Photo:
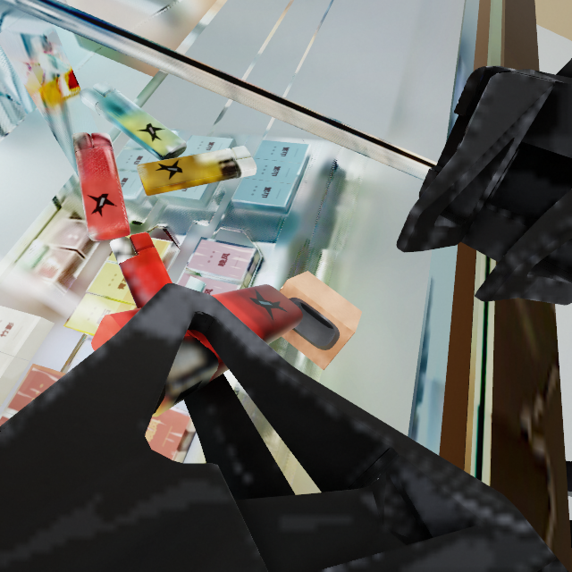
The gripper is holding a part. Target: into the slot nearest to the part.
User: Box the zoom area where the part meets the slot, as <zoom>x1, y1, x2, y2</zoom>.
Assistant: <zoom>100, 120, 380, 400</zoom>
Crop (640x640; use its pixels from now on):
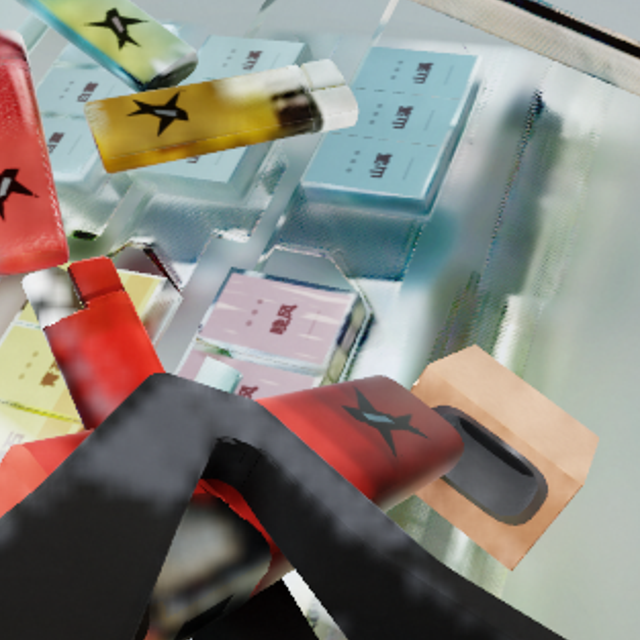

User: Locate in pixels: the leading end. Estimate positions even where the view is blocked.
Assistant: (413, 422)

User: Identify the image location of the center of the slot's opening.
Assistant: (478, 465)

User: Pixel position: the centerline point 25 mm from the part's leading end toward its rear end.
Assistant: (352, 445)

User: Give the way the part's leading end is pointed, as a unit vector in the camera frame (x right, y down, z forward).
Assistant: [0.37, -0.09, 0.93]

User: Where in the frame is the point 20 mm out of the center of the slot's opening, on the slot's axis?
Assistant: (452, 494)

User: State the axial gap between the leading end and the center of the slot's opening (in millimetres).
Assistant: 14.8 mm

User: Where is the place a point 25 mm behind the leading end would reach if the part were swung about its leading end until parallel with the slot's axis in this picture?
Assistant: (362, 455)

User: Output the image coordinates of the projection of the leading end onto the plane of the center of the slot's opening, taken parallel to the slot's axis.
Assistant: (436, 407)

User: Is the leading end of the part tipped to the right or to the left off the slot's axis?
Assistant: Right

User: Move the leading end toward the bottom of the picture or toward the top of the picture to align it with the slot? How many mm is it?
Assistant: Down, 11.7 mm

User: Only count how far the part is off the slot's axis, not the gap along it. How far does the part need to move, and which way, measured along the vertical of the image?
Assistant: 11.7 mm toward the bottom

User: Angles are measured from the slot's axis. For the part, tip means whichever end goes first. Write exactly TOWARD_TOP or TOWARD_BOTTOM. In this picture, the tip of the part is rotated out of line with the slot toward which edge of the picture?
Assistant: TOWARD_BOTTOM
